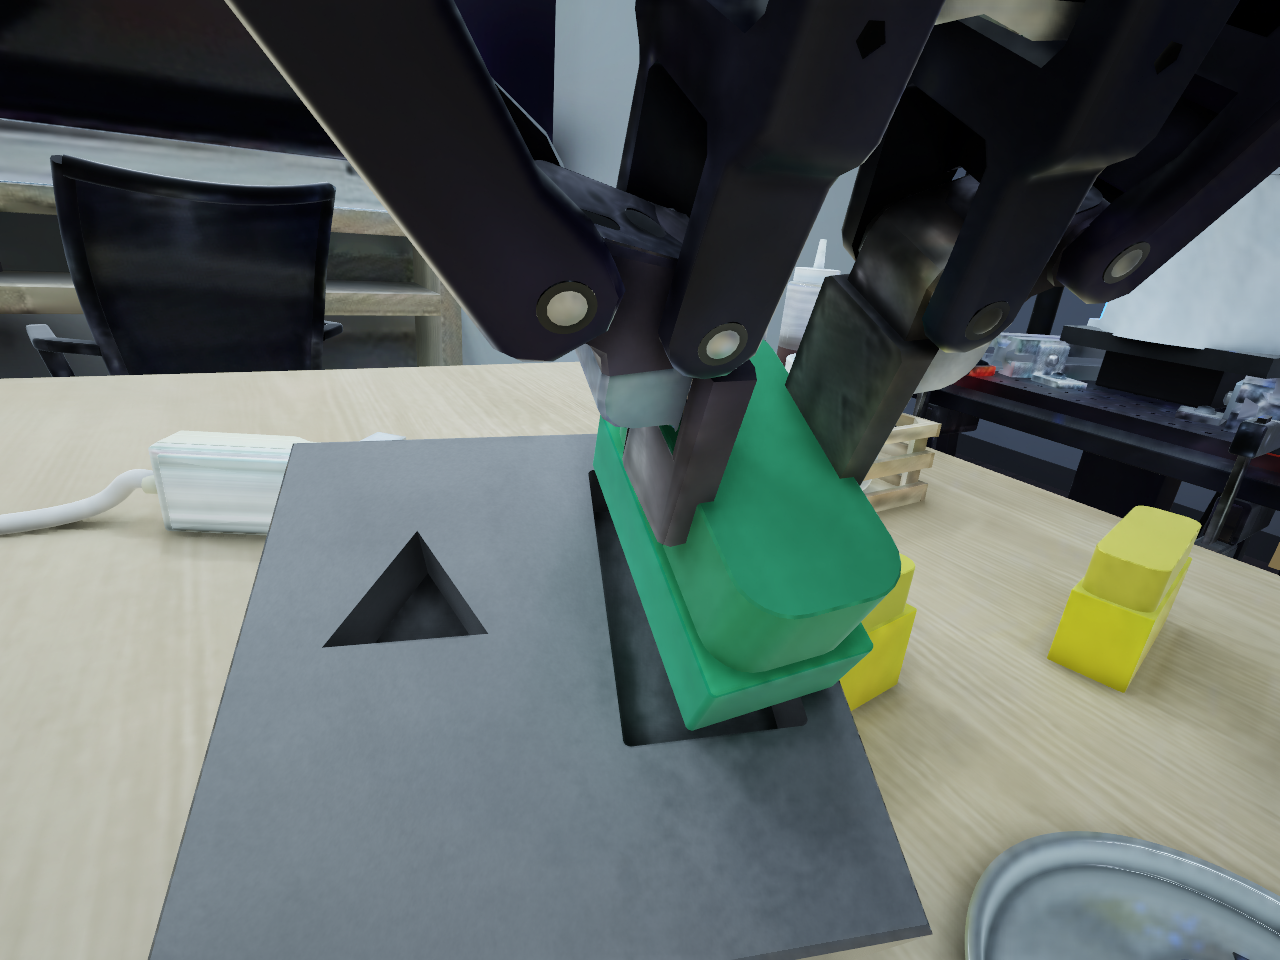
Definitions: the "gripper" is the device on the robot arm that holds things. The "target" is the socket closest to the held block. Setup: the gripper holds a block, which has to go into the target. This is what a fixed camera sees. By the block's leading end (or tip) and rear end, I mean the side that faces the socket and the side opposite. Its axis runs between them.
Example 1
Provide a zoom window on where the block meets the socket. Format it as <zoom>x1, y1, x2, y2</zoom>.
<zoom>440, 340, 990, 890</zoom>
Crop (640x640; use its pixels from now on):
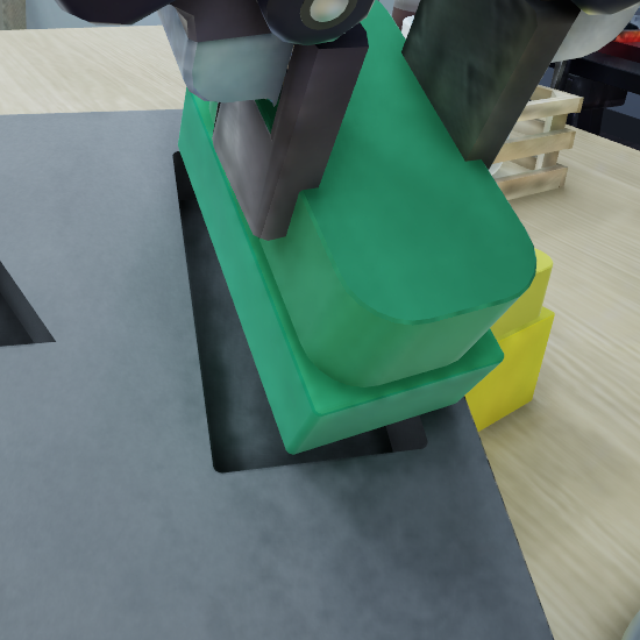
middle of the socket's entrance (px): (284, 280)
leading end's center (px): (305, 260)
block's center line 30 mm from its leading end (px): (350, 161)
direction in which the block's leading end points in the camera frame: [-0.15, 0.60, 0.79]
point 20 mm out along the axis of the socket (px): (302, 214)
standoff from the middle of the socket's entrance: 5.2 mm
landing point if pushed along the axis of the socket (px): (301, 275)

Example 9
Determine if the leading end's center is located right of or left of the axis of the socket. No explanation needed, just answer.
right

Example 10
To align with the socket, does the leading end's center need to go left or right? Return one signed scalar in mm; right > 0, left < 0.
-2.8

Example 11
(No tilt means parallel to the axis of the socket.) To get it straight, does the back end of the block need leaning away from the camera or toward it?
Away from the camera

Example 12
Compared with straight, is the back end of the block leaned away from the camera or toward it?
Toward the camera

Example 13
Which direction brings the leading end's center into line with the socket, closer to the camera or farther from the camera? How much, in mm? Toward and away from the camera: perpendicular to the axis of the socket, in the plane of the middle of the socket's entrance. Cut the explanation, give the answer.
closer, 2.0 mm

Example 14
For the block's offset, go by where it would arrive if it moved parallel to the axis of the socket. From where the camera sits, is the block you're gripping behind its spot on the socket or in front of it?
Behind

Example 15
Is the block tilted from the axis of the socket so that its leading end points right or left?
left

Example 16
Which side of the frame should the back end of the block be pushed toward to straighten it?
Left

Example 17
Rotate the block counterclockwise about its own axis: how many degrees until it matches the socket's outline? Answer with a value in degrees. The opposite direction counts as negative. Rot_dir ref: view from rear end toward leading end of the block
-10.4

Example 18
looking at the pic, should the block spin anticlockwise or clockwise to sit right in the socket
clockwise
